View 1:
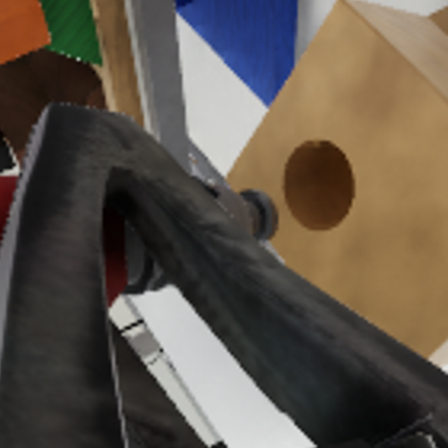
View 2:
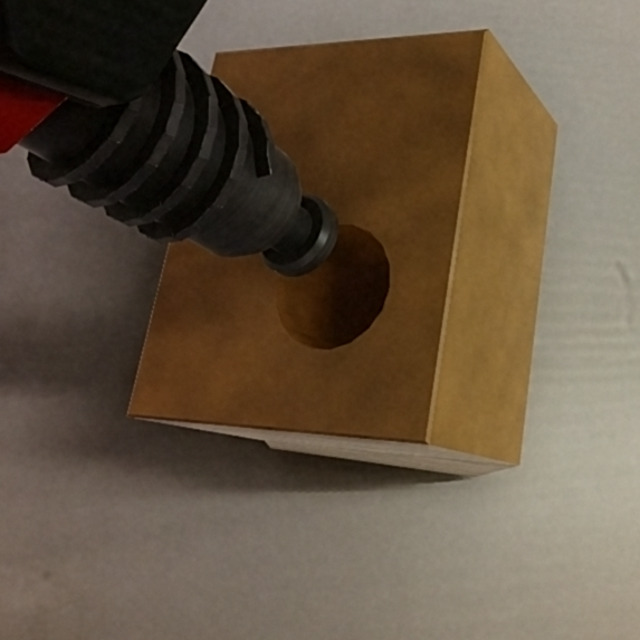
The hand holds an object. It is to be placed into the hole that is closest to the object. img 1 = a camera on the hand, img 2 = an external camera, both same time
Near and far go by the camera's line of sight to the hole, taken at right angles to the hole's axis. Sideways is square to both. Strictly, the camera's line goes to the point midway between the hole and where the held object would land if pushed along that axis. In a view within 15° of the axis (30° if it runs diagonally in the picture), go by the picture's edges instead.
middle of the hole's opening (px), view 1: (317, 185)
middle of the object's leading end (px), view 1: (257, 216)
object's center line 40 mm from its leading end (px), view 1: (111, 240)
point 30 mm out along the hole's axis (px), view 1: (219, 194)
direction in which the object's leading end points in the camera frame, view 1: [0.70, 0.02, 0.71]
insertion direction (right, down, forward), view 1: [0.78, 0.03, 0.63]
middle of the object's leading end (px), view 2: (306, 240)
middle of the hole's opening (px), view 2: (332, 285)
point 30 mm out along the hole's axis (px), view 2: (209, 225)
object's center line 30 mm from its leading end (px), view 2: (148, 136)
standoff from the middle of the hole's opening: 17 mm
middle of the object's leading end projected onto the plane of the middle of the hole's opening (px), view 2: (365, 272)
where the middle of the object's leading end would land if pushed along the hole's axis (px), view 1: (309, 210)
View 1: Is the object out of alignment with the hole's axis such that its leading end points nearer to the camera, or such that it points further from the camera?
further
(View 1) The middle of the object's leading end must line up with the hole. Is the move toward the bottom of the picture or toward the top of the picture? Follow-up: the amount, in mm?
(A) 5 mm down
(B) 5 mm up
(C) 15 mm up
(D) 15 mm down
B
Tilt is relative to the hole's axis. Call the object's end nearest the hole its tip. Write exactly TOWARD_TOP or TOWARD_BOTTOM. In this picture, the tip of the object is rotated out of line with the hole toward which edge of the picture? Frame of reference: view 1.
TOWARD_TOP
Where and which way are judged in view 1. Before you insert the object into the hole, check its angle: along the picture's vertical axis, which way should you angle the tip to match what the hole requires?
Down
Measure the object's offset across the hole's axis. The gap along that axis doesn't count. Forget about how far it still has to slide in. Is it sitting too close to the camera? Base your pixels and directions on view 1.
No
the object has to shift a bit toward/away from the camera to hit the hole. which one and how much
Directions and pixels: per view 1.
toward, 3 mm
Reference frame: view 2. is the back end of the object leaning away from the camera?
yes
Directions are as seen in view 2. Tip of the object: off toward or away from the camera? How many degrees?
Toward, 6°
